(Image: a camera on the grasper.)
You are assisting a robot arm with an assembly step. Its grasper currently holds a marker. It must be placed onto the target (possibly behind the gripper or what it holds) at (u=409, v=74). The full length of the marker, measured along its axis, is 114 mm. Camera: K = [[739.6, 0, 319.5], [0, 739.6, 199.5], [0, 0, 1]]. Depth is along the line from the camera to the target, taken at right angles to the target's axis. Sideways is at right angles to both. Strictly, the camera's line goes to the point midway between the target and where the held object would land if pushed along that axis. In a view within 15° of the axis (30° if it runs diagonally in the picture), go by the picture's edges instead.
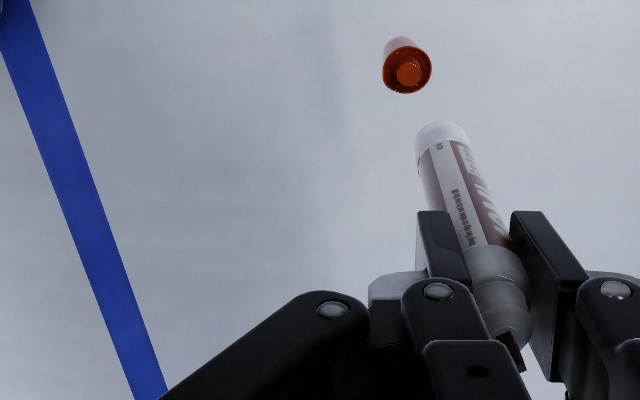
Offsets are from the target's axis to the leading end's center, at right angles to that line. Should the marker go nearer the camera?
Yes
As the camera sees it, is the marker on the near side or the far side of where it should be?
the far side
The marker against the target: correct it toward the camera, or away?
toward the camera
